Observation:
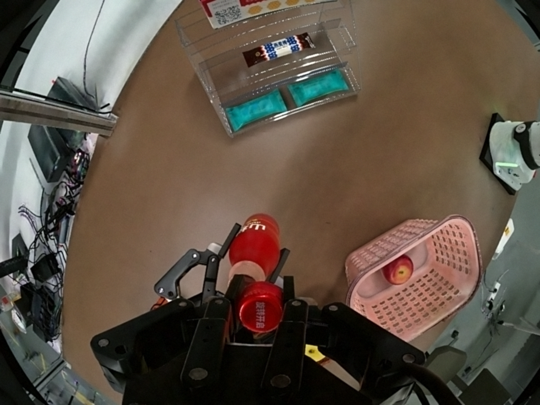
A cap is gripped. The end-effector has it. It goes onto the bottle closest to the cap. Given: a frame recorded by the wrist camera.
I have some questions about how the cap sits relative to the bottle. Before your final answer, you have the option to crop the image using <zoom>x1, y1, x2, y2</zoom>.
<zoom>210, 240, 340, 370</zoom>
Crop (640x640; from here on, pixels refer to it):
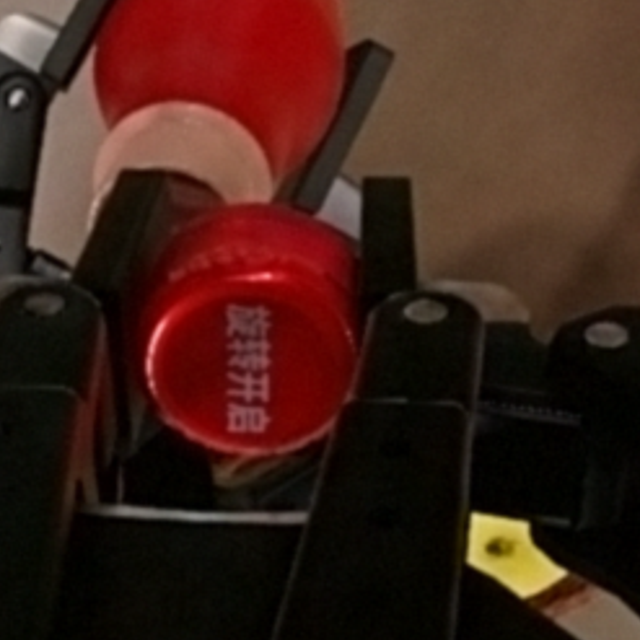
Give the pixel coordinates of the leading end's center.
x=258, y=296
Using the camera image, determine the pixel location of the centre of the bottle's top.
x=165, y=236
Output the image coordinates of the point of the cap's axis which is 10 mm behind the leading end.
x=253, y=332
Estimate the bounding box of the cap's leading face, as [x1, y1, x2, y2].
[151, 199, 366, 385]
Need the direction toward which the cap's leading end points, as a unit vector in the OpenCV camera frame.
[0.03, -0.07, 1.00]
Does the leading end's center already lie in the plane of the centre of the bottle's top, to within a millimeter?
No
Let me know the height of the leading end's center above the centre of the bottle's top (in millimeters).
18.1
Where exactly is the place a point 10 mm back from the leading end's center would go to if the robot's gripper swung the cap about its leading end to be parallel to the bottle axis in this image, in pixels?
x=251, y=336
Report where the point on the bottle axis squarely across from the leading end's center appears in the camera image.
x=144, y=298
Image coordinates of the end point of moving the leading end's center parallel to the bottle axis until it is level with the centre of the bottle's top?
x=268, y=234
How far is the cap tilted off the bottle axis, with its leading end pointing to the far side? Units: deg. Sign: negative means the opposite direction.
3
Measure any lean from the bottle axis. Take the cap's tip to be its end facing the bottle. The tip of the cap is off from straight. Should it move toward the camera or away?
toward
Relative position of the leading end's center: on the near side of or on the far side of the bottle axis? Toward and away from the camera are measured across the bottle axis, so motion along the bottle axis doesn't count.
Near side
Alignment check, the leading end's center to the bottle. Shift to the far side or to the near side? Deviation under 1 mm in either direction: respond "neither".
Far side
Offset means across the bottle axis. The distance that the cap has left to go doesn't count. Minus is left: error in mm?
14.4 mm
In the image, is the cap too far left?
No
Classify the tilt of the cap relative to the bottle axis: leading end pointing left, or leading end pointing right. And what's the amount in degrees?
0°
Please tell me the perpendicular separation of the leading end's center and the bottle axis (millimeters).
15.1
